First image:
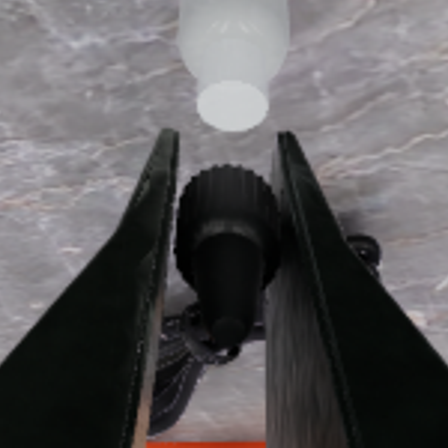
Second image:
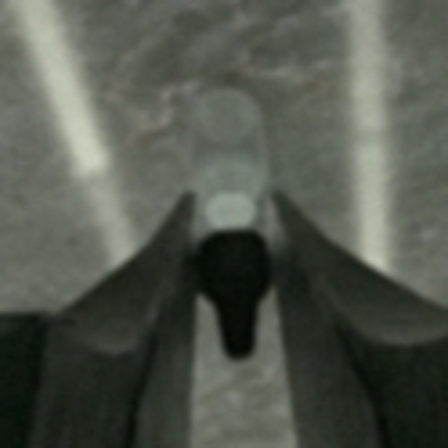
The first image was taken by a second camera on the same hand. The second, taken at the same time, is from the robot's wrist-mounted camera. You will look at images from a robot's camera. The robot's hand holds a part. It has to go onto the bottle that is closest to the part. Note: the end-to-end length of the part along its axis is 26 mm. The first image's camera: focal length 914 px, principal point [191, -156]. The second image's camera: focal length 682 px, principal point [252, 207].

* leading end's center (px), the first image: [227, 208]
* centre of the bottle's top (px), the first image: [232, 106]
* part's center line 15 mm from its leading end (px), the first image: [228, 275]
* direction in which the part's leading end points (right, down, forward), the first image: [0.03, -0.22, 0.98]
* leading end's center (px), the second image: [232, 244]
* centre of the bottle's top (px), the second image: [230, 211]
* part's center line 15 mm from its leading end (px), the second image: [236, 309]
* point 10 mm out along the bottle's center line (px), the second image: [231, 239]
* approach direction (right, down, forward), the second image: [-0.06, -0.63, 0.78]
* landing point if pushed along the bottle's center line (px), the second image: [230, 198]
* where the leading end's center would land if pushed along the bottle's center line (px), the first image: [229, 123]
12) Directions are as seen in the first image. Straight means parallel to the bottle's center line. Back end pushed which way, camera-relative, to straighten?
Away from the camera.
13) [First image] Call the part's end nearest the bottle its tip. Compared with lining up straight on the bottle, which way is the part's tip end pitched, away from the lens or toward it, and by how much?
Away from the lens, 19°
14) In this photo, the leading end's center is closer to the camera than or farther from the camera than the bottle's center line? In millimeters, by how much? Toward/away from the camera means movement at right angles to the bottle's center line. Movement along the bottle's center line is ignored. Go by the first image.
4.1 mm farther
